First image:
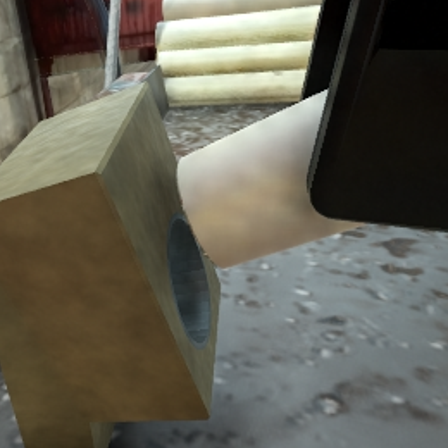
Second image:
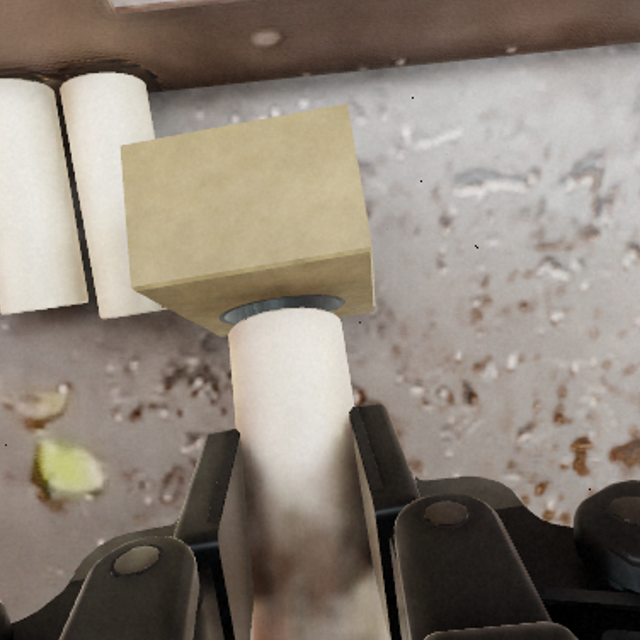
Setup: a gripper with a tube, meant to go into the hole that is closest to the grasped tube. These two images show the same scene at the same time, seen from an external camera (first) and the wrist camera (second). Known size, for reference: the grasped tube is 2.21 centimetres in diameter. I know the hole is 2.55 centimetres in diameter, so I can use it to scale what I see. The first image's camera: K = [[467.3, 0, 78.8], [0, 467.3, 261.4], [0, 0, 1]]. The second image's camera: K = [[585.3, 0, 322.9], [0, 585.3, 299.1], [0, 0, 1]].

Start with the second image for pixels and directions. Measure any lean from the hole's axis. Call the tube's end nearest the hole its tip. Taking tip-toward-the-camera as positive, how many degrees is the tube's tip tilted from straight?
-9.4 degrees

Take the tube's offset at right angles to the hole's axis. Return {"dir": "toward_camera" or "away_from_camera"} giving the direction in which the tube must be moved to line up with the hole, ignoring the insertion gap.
{"dir": "away_from_camera"}
